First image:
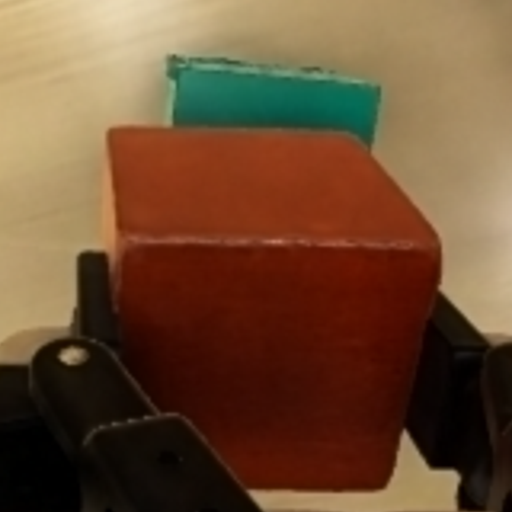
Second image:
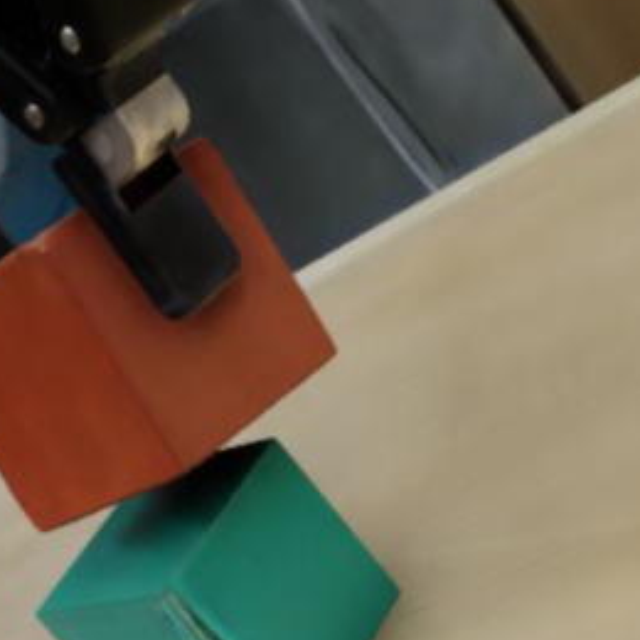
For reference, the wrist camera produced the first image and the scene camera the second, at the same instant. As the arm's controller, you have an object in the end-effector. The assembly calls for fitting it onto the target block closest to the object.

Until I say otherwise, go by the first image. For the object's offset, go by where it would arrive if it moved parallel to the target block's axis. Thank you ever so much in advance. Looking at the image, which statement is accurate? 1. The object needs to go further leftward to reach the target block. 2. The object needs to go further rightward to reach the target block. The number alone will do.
2

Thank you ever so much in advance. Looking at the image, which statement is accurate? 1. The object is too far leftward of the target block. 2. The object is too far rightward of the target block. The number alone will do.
1

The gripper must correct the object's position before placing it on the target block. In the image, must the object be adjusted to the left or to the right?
To the right

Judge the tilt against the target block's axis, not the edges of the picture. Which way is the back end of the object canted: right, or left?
It's canted right.

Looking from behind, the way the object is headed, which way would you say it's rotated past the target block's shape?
Counterclockwise.

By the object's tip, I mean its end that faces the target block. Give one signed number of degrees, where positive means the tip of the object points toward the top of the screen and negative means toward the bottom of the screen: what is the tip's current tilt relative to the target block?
14

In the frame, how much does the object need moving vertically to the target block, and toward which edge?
11.9 mm, toward the top edge
